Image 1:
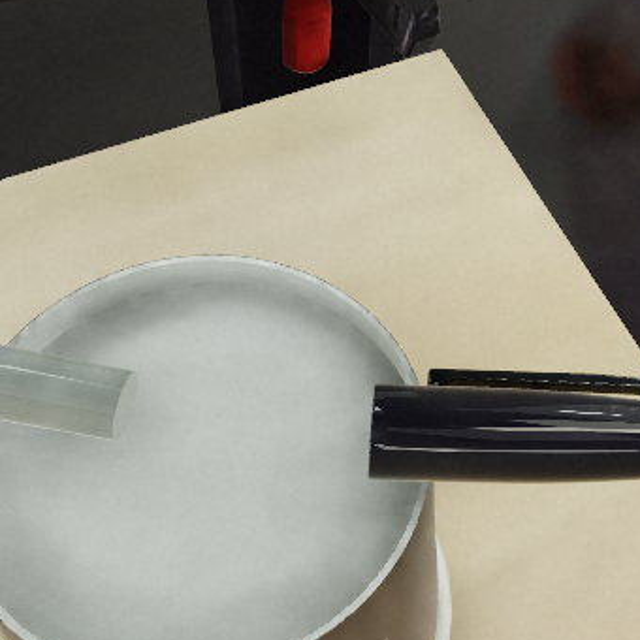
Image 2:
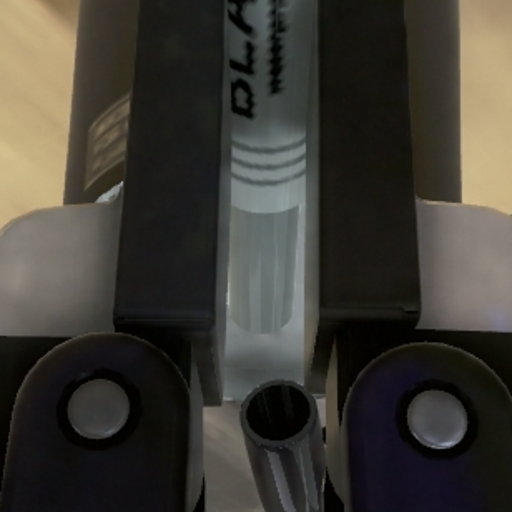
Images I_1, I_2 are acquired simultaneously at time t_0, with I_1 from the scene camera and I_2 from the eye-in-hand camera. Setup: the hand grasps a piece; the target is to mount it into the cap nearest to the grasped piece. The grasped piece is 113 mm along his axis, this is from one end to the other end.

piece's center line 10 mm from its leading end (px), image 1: x=42, y=390
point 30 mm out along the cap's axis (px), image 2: x=252, y=293
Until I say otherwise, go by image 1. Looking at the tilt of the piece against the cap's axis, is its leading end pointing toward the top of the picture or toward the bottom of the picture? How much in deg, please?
down, 9°
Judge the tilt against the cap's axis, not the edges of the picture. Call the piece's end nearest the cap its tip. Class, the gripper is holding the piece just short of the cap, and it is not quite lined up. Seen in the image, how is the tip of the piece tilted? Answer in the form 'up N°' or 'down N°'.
down 9°
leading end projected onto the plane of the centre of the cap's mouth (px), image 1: x=372, y=413
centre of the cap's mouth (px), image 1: x=370, y=431
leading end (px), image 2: x=260, y=306
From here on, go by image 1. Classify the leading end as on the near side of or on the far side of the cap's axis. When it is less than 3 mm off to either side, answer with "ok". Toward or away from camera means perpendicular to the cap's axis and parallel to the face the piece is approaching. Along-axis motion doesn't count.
ok
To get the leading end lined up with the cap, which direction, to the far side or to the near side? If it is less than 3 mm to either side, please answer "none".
none
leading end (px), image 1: x=125, y=405
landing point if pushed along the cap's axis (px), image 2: x=286, y=427
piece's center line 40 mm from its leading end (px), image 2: x=266, y=89
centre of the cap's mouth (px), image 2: x=278, y=411
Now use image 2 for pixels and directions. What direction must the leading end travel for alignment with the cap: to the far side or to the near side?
far side
